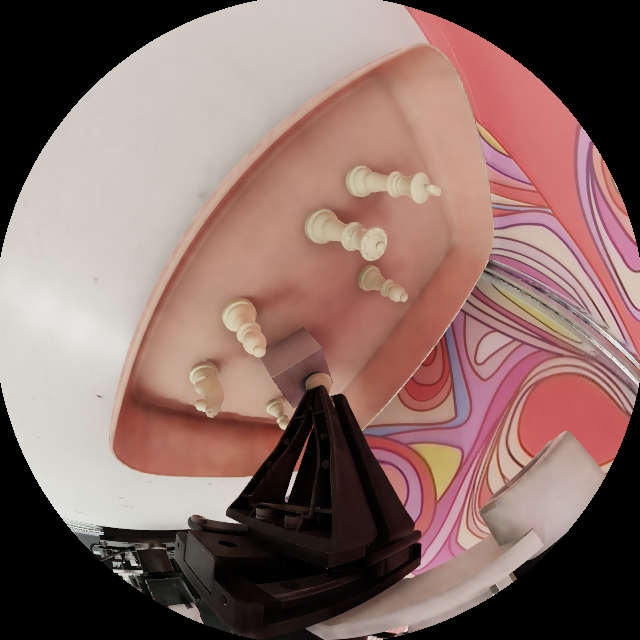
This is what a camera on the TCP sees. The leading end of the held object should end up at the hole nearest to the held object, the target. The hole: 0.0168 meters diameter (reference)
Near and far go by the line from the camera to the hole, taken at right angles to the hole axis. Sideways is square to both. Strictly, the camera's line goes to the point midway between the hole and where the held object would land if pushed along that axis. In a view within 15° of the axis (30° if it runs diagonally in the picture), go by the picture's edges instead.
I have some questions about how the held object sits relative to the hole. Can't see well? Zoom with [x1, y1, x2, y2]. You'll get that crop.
[240, 310, 340, 410]
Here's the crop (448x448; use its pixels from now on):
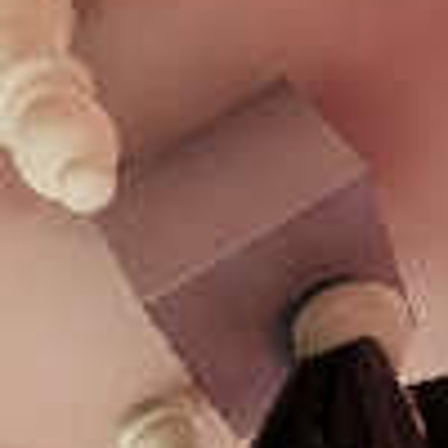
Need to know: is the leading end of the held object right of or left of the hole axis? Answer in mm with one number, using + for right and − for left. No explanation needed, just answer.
3.0
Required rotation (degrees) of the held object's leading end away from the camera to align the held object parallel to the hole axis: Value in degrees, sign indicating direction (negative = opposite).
-13
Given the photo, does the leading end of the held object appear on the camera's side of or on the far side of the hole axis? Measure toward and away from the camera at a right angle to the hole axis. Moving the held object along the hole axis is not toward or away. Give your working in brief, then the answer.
Leading end at [350, 323], hole at [321, 322]
Gap along the axis ≈ 5.4 mm
Pushed straight in, it lands at [329, 296]
Its miss has a component of 15.5 px towards the camera
Scale that way ≈ 4.16 px/mm
Offset = 15.5 / 4.16 = 3.7 mm
Final answer: Camera's side
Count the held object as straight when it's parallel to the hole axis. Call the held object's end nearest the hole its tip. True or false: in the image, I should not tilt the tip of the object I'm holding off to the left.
False
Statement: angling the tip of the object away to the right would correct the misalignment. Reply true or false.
false
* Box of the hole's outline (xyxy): [266, 275, 373, 366]
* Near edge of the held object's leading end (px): [327, 288]
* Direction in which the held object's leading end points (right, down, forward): [-0.22, -0.48, 0.85]
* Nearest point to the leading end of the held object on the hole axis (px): [341, 349]
